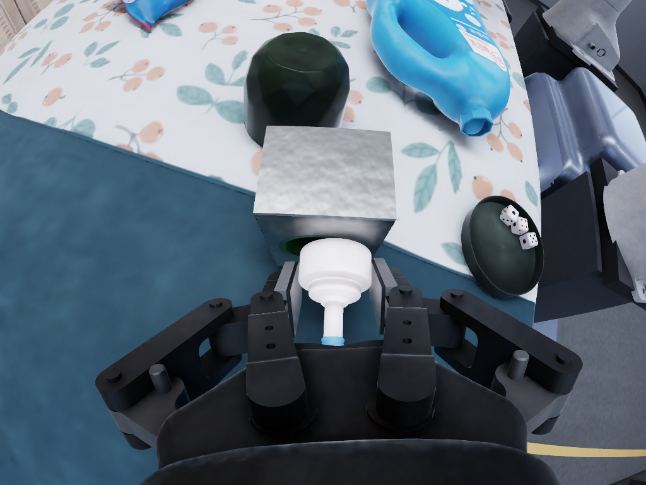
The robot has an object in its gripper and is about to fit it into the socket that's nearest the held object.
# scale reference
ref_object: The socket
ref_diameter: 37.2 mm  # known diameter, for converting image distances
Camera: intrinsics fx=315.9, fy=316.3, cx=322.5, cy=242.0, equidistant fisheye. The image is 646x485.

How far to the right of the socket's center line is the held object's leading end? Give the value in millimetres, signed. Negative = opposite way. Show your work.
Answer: Leading end at (335, 255), socket at (319, 249)
Gap along the axis ≈ 4.7 mm
Pushed straight in, it lands at (335, 246)
Its miss has a component of 16.0 px to the right
Scale that way ≈ 1.97 px/mm
Offset = 16.0 / 1.97 = 8.1 mm
So: +8.1
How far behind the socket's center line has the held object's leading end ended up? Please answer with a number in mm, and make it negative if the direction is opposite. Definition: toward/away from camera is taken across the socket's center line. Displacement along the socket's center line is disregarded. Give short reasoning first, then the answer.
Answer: Leading end at (335, 255), socket at (319, 249)
Gap along the axis ≈ 4.7 mm
Pushed straight in, it lands at (335, 246)
Its miss has a component of 3.3 px toward the viewer
Scale that way ≈ 0.6 px/mm
Offset = 3.3 / 0.6 = 5.5 mm
So: -5.5
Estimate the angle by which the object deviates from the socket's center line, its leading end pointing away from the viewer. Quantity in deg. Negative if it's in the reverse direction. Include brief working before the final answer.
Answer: If it were straight, the object would be seen about 74° from end-on
It's seen about 63° from end-on
Its tail end leans 74 - 63 = 11° toward the viewer, so its leading end points away from the viewer
So: +11
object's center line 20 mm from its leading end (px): (334, 293)
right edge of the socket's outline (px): (355, 250)
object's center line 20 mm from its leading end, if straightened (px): (334, 295)
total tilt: 11°
